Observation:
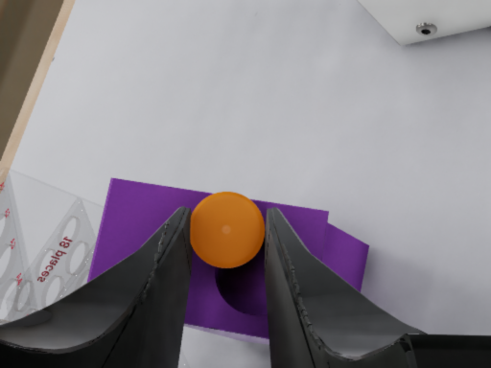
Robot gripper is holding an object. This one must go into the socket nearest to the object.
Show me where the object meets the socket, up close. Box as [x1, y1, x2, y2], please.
[70, 78, 360, 368]
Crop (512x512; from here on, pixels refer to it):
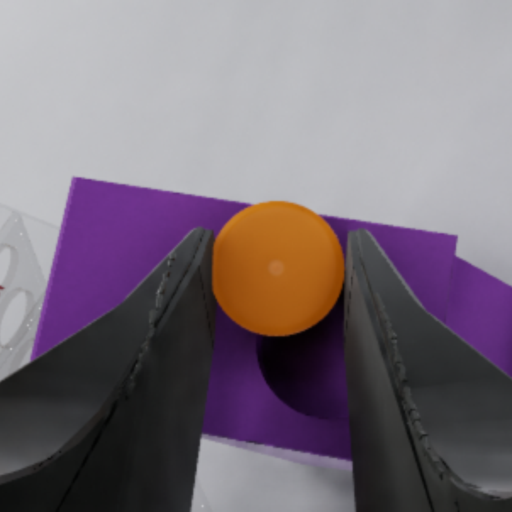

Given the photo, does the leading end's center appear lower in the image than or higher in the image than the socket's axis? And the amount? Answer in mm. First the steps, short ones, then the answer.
Leading end at (279, 270), socket at (328, 343)
Gap along the axis ≈ 2.2 mm
Pushed straight in, it lands at (281, 271)
Its miss has a component of 72.2 px up in the image
Scale that way ≈ 6.1 px/mm
Offset = 72.2 / 6.1 = 11.8 mm
Answer: Higher, 11.8 mm

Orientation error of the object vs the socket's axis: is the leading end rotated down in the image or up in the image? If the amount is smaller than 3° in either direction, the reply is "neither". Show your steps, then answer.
Leading end at (279, 270)
10 mm back along its center line: (276, 267)
If it were straight, that would be at (272, 261)
The difference has a component of 6.5 px down in the image
At about 6.47 px/mm, that's 6.5 / 6.47 = 1.0 mm
Its tail end leans asin(1.0 / 10) = 6° that way, so its leading end points up in the image
Answer: Up

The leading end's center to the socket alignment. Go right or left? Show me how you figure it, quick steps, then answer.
Leading end at (279, 270), socket at (328, 343)
Gap along the axis ≈ 2.2 mm
Pushed straight in, it lands at (281, 271)
Its miss has a component of 47.9 px left
Scale that way ≈ 6.08 px/mm
Offset = 47.9 / 6.08 = 7.9 mm
Answer: Right

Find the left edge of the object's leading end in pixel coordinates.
(215, 270)

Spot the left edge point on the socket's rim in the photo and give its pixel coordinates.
(256, 344)

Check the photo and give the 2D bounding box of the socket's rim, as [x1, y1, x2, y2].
[256, 271, 402, 418]

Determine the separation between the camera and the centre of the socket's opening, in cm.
15.6 cm

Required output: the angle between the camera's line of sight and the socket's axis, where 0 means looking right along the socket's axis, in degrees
5°

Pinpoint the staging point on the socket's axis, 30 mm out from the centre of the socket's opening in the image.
(314, 329)

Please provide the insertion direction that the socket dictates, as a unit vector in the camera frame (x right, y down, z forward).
[0.08, 0.22, 0.97]

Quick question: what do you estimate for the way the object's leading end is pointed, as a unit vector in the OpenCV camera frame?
[0.02, 0.12, 0.99]

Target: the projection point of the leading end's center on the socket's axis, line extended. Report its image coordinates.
(328, 342)
